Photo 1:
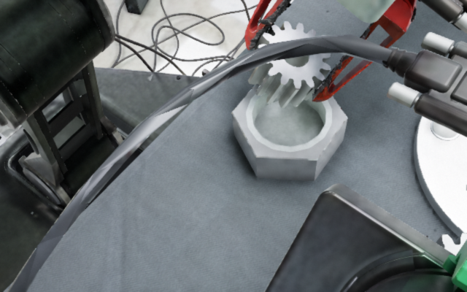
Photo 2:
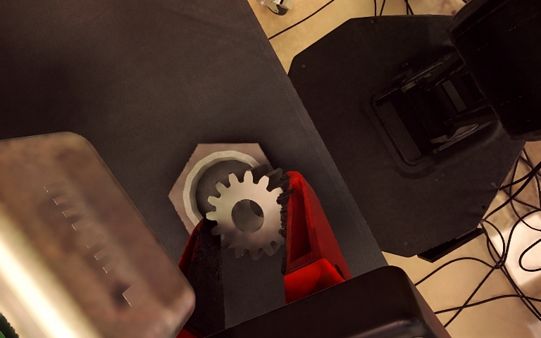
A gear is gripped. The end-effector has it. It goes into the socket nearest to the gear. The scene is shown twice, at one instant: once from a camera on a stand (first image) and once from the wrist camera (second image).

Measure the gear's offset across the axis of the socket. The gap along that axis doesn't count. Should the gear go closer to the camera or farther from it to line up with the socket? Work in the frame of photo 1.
Closer

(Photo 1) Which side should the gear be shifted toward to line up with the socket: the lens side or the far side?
the lens side

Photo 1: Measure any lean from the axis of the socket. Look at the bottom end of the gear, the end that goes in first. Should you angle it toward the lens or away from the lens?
toward

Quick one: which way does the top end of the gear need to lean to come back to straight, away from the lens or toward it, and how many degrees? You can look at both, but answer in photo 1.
Away from the lens, 9°

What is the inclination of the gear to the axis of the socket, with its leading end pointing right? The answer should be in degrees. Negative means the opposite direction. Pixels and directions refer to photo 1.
-19
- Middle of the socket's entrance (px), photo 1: (288, 114)
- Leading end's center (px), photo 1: (280, 75)
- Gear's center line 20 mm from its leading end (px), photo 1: (292, 58)
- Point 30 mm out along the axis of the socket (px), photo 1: (289, 83)
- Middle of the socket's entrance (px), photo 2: (227, 194)
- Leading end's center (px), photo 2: (263, 203)
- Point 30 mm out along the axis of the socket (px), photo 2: (220, 194)
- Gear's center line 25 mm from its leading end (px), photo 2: (247, 216)
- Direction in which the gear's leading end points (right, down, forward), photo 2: [0.27, -0.13, 0.95]
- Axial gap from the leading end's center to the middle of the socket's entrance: 11.2 mm
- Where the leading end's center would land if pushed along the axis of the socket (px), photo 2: (263, 203)
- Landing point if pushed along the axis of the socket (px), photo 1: (280, 87)
